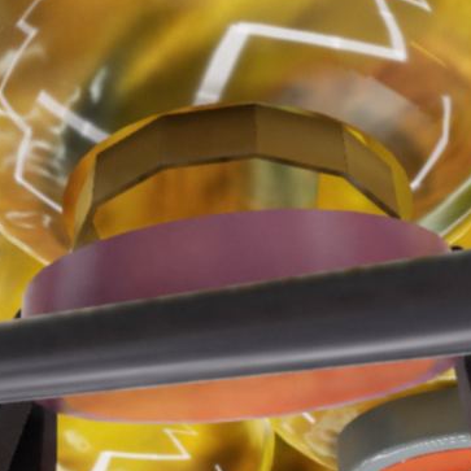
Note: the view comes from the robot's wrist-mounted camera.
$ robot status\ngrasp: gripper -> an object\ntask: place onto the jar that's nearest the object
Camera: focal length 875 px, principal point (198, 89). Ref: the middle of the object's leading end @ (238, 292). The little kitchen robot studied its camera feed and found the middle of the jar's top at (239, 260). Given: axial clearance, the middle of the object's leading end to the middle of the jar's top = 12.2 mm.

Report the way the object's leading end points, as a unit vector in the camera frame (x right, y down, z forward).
[-0.09, -0.86, 0.51]
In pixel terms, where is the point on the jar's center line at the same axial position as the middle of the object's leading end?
(241, 319)
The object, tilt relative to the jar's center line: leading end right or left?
left
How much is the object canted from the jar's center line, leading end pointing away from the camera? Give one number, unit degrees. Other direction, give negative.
-14
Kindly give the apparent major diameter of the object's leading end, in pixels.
434
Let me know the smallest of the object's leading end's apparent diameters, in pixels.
133
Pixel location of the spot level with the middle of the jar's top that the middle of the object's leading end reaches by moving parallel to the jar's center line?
(236, 233)
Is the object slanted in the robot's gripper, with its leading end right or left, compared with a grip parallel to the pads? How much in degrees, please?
0°
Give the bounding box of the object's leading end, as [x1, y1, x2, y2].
[21, 208, 454, 349]
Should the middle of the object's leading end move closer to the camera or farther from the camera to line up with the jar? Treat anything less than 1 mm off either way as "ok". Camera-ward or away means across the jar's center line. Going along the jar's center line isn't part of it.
farther
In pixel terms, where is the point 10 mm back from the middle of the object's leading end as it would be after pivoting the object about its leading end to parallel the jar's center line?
(240, 347)
